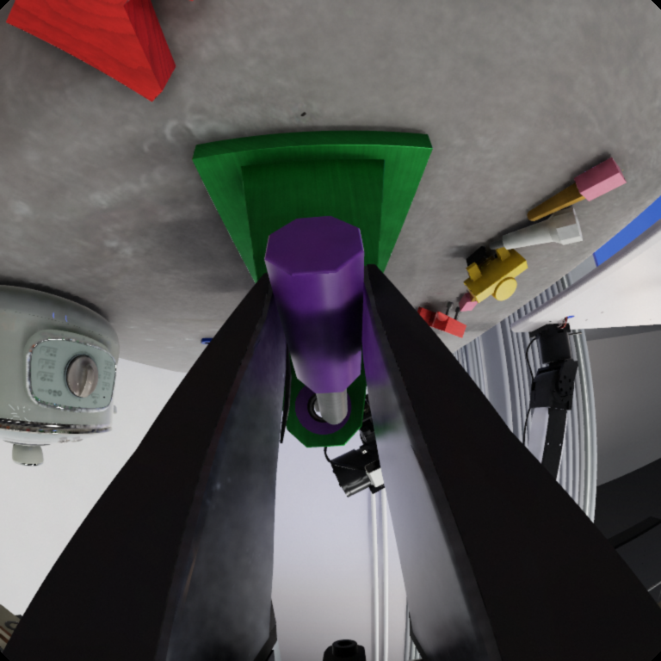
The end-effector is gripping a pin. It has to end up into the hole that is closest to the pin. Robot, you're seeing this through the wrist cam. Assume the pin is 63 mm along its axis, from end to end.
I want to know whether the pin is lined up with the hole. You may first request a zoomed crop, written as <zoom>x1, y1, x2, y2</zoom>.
<zoom>260, 360, 400, 500</zoom>
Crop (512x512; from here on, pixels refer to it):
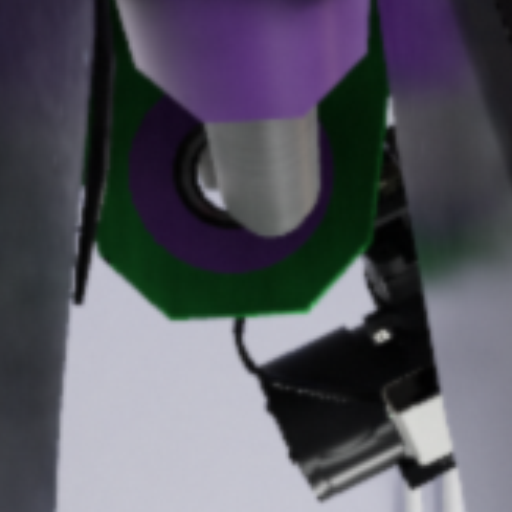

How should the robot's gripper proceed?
Tilt the pin's rear end 3.2° to the right and 23.5° toward the bottom of the picture, pivoting on its leading end. Move the pin 3.5 mm to the left and 2.8 mm toward the top of the picture. Then slide it straight in.
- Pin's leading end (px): x=271, y=204
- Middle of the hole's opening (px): x=231, y=171
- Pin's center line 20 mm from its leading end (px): x=258, y=91
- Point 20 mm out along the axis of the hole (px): x=224, y=167
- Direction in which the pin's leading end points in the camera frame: [0.06, 0.62, 0.78]

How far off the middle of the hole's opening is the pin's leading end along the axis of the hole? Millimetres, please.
Unclear when looking along the axis: about 0 to 7 mm. A look from the side would help.
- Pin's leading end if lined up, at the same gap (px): x=230, y=170
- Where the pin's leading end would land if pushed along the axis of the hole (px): x=271, y=204
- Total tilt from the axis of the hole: 23.7°
